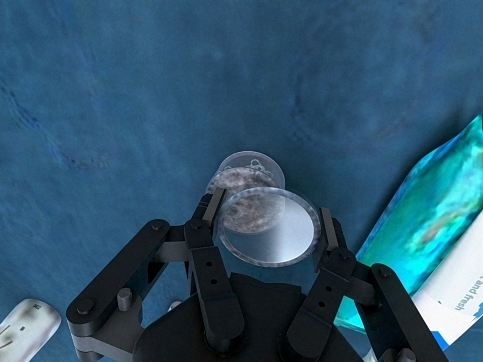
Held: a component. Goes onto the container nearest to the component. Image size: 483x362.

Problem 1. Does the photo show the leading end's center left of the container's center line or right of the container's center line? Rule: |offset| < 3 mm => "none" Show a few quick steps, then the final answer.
Leading end at (267, 224), container at (244, 202)
Gap along the axis ≈ 30.2 mm
Pushed straight on, it lands at (272, 197)
Its miss has a component of 25.9 px right
Scale that way ≈ 1.42 px/mm
Offset = 25.9 / 1.42 = 18.2 mm
Answer: right
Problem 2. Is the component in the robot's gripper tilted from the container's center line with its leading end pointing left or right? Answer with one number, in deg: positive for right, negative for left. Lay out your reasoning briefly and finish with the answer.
Leading end at (267, 224)
10 mm back along its center line: (266, 235)
If it were straight, that would be at (266, 235)
The difference has a component of 0.5 px right
At about 1.75 px/mm, that's 0.5 / 1.75 = 0.3 mm
Its tail end leans asin(0.3 / 10) = 2° that way, so its leading end points left
Answer: -2
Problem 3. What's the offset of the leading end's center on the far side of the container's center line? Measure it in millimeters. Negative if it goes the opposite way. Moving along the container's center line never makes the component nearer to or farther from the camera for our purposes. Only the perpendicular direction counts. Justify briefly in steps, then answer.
Leading end at (267, 224), container at (244, 202)
Gap along the axis ≈ 30.2 mm
Pushed straight on, it lands at (272, 197)
Its miss has a component of 11.3 px towards the camera
Scale that way ≈ 1.16 px/mm
Offset = 11.3 / 1.16 = 9.7 mm
Answer: -9.7
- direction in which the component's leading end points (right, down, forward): [0.15, -0.51, 0.84]
